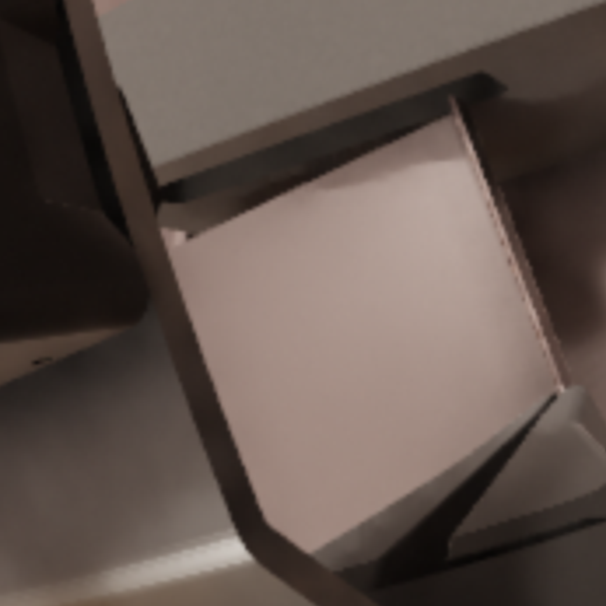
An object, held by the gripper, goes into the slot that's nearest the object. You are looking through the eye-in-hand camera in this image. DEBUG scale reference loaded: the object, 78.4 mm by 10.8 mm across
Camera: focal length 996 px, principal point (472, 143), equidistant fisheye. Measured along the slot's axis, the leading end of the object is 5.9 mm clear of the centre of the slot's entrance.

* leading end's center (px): (287, 185)
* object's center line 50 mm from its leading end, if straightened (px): (327, 440)
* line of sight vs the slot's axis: 71.9°
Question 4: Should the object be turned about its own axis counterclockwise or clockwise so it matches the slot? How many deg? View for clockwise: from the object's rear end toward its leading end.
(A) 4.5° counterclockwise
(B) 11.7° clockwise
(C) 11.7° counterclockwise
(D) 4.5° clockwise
A
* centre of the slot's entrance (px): (309, 146)
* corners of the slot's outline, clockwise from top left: (133, 196), (482, 70), (514, 90), (178, 205)
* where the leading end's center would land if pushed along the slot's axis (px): (283, 156)
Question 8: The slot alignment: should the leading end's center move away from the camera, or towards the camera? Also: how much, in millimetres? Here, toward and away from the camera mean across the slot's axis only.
towards, 4 mm
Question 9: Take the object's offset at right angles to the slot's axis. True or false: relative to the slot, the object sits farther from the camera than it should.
True
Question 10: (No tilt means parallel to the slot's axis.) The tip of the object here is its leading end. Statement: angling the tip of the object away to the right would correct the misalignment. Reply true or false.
true
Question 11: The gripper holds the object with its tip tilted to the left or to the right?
The tip is tilted to the left.
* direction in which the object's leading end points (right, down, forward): [-0.34, -0.90, 0.26]
